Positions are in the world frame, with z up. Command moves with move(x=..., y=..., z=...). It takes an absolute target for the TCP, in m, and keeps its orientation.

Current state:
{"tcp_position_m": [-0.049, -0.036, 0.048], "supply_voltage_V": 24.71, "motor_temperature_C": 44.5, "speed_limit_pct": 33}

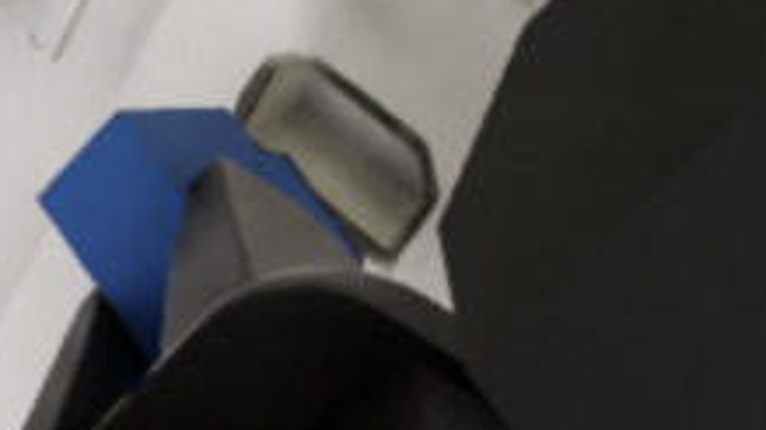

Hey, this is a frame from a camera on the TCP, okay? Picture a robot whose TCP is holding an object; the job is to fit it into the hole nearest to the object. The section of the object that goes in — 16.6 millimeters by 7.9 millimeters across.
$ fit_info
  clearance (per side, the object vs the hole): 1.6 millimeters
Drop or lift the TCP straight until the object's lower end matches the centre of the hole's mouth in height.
move(x=-0.049, y=-0.036, z=0.032)
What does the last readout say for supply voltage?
24.71 V
